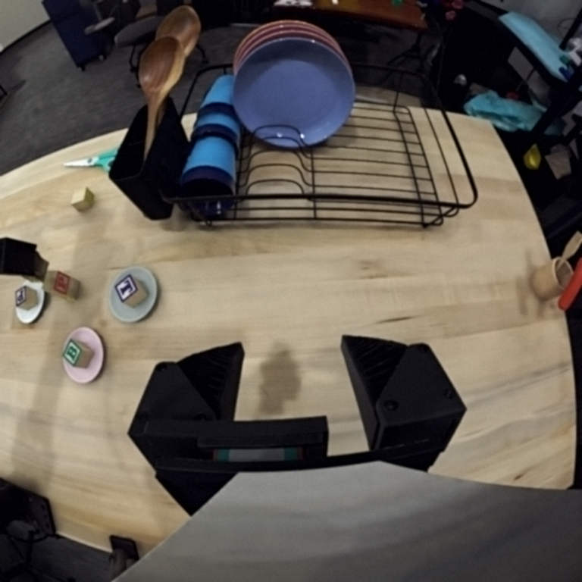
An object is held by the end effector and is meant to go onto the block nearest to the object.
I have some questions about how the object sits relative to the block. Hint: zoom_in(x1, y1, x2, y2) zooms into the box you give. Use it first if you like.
zoom_in(0, 230, 100, 330)
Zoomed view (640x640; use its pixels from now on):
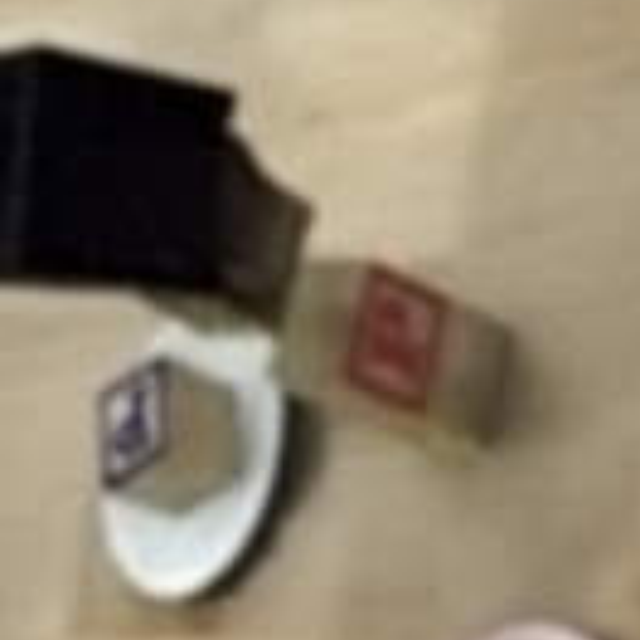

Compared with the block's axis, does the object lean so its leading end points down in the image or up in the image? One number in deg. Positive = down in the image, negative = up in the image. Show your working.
Leading end at [260, 273]
10 mm back along its center line: [230, 255]
If it were straight, that would be at [231, 258]
The difference has a component of 2.5 px up in the image
At about 4.68 px/mm, that's 2.5 / 4.68 = 0.5 mm
Its tail end leans asin(0.5 / 10) = 3° that way, so its leading end points down in the image
So: 3

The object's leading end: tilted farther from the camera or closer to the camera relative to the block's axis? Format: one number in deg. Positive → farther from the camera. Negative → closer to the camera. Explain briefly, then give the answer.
Leading end at [260, 273]
10 mm back along its center line: [230, 255]
If it were straight, that would be at [231, 258]
The difference has a component of 1.4 px farther from the camera
At about 2.56 px/mm, that's 1.4 / 2.56 = 0.5 mm
Its tail end leans asin(0.5 / 10) = 3° that way, so its leading end points closer to the camera
So: -3

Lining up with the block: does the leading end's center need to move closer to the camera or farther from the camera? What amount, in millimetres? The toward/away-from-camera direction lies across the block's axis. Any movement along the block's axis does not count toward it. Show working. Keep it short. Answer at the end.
Leading end at [260, 273], block at [317, 318]
Gap along the axis ≈ 19.1 mm
Pushed straight on, it lands at [314, 302]
Its miss has a component of 8.4 px farther from the camera
Scale that way ≈ 2.63 px/mm
Offset = 8.4 / 2.63 = 3.2 mm
So: closer, 3.2 mm

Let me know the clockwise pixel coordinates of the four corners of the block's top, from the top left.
[292, 258], [373, 257], [344, 381], [264, 378]

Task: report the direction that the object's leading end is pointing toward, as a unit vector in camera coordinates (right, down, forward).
[0.04, 0.35, 0.94]

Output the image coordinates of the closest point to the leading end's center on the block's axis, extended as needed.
[262, 290]
